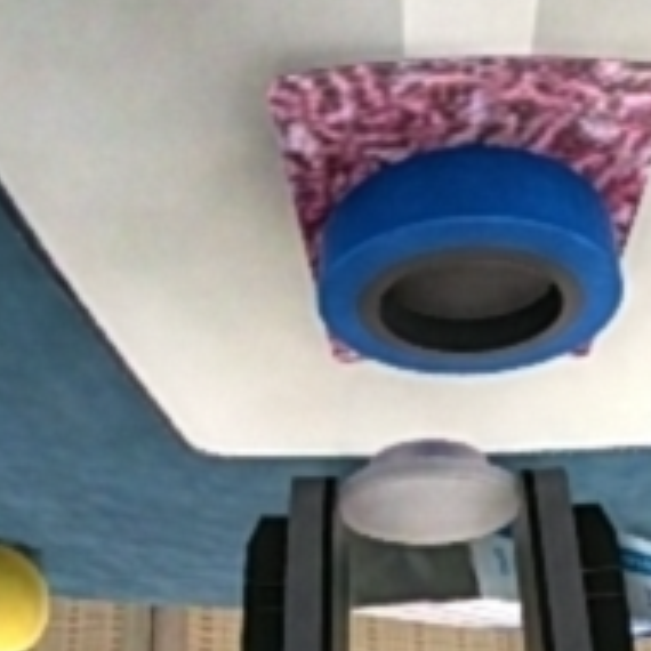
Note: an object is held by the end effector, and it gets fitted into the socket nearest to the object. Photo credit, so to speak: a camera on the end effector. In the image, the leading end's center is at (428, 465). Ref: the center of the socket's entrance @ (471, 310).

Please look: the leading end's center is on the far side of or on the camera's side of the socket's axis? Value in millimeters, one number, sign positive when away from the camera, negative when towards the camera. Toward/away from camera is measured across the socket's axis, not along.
+10

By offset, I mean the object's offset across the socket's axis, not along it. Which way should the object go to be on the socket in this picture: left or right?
right

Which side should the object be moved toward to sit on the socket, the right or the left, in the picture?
right

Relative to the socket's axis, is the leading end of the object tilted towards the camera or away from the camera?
Away
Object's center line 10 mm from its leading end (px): (430, 523)
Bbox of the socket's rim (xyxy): [378, 259, 563, 352]
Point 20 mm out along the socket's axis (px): (477, 425)
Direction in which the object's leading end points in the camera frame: [-0.07, -0.80, 0.60]
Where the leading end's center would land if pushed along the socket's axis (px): (425, 340)
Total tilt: 6°
